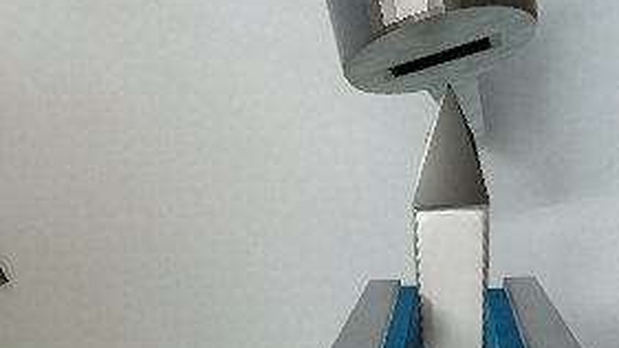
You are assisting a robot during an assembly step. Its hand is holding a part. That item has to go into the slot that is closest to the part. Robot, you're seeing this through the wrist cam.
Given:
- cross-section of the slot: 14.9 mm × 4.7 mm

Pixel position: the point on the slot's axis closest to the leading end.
[444, 83]
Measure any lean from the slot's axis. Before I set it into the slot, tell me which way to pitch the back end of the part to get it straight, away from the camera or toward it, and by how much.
Toward the camera by 3°
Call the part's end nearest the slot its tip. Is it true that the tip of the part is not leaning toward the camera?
No
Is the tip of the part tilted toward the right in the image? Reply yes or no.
yes
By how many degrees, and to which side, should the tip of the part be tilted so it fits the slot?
11° to the left
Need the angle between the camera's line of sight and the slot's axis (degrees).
73 degrees
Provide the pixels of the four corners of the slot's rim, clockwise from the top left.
[387, 68], [489, 36], [490, 48], [395, 77]
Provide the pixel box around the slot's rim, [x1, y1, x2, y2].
[387, 36, 490, 77]
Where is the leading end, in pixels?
[449, 81]
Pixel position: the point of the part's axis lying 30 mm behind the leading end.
[452, 284]
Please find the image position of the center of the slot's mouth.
[439, 58]
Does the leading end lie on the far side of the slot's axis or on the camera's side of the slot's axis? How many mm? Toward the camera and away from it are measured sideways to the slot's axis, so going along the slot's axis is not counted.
camera's side, 0.1 mm
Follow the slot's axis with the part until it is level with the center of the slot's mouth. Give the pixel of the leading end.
[444, 56]
